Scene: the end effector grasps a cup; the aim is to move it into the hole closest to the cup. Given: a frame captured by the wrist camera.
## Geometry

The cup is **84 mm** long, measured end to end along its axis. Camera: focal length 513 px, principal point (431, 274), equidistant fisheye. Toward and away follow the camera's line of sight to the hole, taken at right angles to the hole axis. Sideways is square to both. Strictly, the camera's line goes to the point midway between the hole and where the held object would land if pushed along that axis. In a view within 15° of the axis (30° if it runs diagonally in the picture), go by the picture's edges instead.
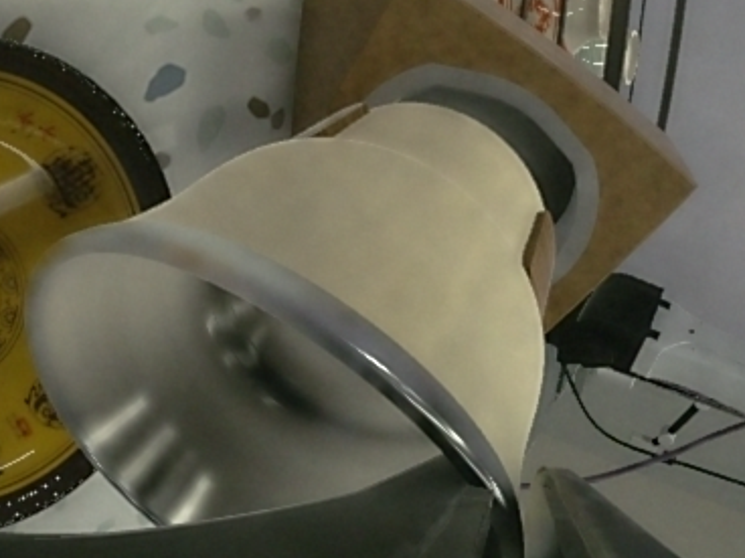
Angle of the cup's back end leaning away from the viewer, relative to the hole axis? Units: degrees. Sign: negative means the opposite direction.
0
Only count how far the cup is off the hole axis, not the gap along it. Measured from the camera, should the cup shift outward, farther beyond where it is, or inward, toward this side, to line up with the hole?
Outward
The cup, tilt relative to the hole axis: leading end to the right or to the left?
right
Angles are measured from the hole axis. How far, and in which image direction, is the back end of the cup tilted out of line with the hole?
3° to the left
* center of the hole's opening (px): (461, 196)
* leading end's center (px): (419, 226)
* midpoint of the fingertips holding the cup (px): (512, 444)
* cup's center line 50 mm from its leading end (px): (331, 348)
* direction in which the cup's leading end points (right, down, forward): [0.29, -0.50, 0.82]
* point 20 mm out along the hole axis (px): (447, 225)
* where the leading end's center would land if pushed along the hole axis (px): (445, 181)
